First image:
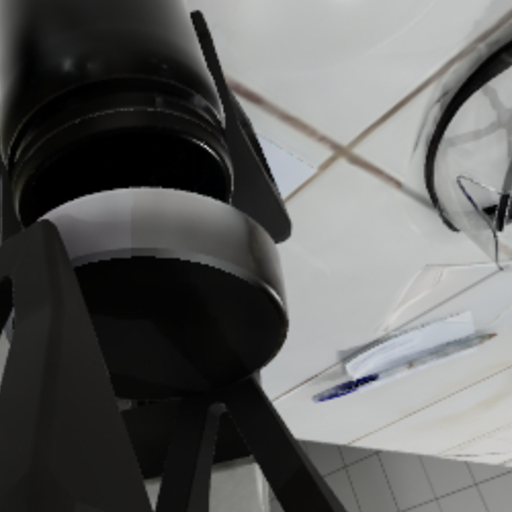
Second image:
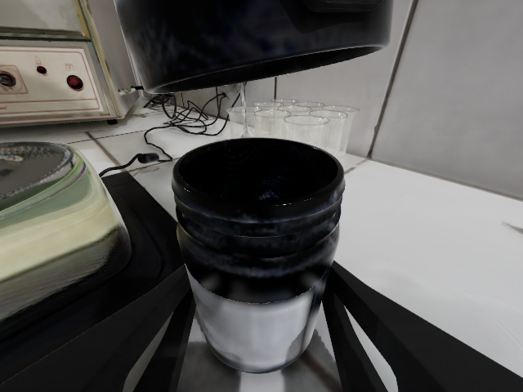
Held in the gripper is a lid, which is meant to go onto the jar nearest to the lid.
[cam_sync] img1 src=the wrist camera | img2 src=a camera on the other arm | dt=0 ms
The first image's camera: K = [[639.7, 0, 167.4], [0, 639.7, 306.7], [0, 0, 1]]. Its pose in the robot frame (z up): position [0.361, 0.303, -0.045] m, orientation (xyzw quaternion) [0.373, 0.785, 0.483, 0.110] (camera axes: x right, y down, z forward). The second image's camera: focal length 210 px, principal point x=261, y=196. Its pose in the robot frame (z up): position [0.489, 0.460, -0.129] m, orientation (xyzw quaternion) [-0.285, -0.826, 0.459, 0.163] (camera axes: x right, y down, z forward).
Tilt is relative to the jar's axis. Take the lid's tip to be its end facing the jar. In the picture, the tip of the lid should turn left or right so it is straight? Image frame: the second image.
left

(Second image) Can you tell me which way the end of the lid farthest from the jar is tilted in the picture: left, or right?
Left

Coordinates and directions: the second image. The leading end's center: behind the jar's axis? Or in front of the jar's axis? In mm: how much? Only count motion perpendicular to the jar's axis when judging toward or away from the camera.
Behind, 2.4 mm

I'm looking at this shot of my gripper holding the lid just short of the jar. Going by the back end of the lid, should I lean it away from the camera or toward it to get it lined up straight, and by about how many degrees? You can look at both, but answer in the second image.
Toward the camera, 4.9°
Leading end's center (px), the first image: x=147, y=281
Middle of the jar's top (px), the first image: x=128, y=207
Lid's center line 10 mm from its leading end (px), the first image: x=147, y=315
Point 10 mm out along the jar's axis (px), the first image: x=134, y=237
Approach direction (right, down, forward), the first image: [-0.19, -0.84, 0.51]
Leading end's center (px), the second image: x=262, y=74
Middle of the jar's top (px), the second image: x=258, y=159
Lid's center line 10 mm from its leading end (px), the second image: x=256, y=33
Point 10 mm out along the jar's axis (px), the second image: x=258, y=131
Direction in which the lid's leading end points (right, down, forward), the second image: [0.16, 0.88, 0.45]
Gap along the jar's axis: 26.1 mm
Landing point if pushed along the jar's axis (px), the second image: x=261, y=157
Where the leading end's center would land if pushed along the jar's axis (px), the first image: x=130, y=201
